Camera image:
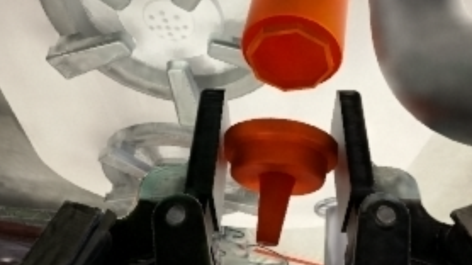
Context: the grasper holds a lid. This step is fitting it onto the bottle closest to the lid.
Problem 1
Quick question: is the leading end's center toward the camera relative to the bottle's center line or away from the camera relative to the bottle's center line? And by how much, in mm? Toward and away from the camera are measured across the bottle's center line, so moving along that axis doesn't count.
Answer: 2.7 mm away
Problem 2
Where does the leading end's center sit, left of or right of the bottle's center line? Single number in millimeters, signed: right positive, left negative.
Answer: -0.1
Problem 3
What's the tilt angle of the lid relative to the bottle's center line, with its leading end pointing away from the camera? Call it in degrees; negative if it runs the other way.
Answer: -9.0
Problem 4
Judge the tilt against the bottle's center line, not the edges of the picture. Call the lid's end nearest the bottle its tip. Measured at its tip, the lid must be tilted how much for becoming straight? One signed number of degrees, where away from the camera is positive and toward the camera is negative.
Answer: +9.0°
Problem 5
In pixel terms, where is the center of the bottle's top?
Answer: (289, 63)
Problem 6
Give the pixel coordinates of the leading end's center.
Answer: (281, 144)
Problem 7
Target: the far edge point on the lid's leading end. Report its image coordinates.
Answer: (278, 166)
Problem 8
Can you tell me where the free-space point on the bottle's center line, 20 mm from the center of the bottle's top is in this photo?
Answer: (284, 109)
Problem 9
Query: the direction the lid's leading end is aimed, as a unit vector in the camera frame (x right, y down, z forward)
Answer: [0.07, -0.91, 0.40]
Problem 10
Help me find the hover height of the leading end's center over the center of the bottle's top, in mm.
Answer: 31.5
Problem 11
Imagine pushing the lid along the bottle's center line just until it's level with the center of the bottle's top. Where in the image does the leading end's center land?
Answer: (288, 68)
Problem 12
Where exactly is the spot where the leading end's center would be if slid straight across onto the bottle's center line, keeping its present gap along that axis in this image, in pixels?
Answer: (281, 139)
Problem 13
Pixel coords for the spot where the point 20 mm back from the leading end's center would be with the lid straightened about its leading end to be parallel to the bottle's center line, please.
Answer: (275, 202)
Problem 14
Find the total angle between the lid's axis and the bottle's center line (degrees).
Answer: 9.1
